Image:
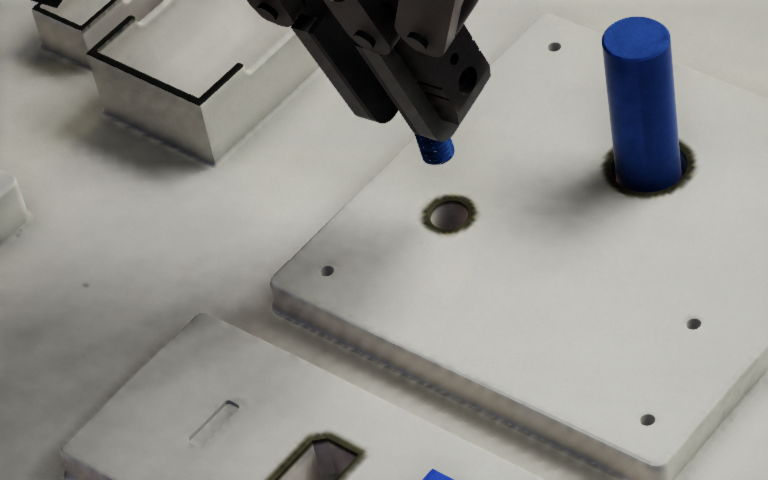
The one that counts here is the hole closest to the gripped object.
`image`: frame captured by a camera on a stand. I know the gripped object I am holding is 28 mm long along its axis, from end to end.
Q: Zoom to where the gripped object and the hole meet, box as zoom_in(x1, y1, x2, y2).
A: zoom_in(380, 110, 540, 270)
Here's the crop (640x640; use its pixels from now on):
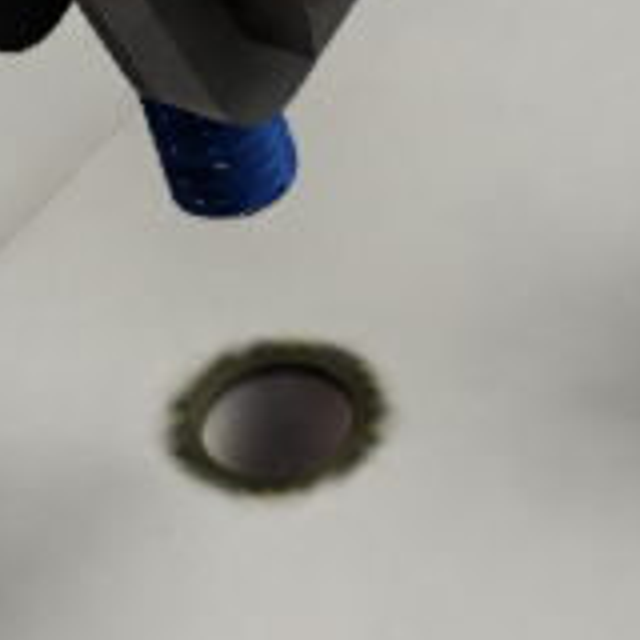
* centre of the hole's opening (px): (276, 417)
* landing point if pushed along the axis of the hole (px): (272, 398)
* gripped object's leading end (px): (235, 178)
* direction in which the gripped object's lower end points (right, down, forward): [0.23, 0.69, 0.68]

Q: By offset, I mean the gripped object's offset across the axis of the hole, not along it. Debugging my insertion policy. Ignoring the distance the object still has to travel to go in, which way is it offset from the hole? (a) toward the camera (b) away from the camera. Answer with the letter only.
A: b
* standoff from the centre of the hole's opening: 0.0177 m
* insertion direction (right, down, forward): [0.13, 0.71, 0.69]
